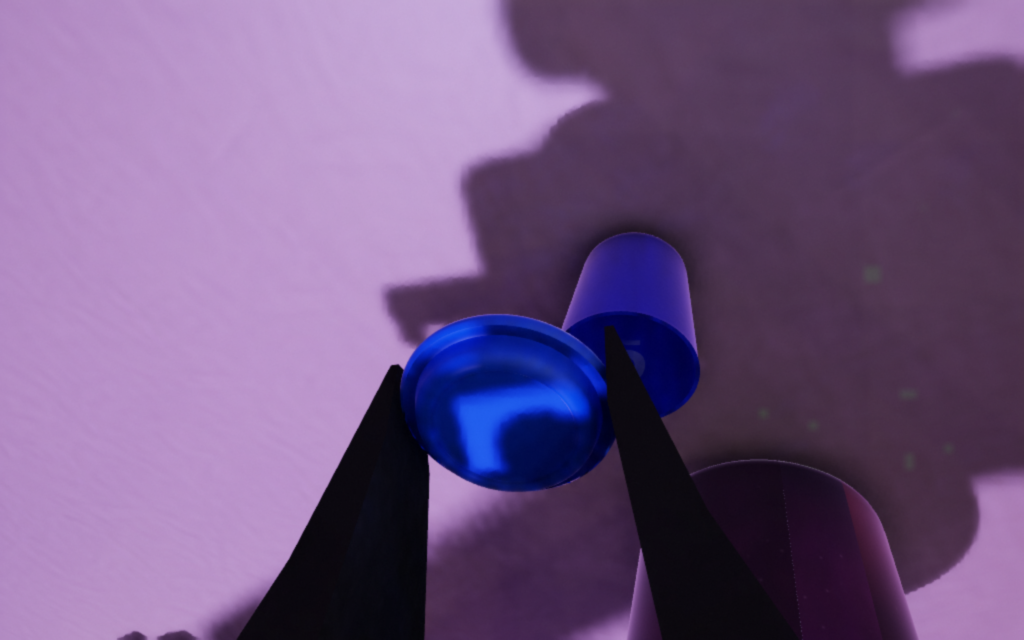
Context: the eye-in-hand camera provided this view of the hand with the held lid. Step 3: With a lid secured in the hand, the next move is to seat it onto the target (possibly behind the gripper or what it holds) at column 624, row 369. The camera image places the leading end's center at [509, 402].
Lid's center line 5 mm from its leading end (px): [505, 421]
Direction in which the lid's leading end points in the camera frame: [0.15, -0.55, 0.82]
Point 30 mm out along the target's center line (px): [612, 479]
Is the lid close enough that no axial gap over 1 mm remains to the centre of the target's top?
No
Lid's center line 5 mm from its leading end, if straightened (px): [504, 423]
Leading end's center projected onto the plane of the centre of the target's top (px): [535, 304]
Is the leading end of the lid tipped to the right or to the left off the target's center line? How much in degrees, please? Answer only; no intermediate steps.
1° left
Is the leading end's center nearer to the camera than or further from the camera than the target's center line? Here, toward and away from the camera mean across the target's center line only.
Nearer
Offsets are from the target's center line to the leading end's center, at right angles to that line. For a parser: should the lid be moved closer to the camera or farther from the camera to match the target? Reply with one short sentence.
It should be moved farther from the camera.
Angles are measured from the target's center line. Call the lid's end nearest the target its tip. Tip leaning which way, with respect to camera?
Away from the camera.
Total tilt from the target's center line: 5°
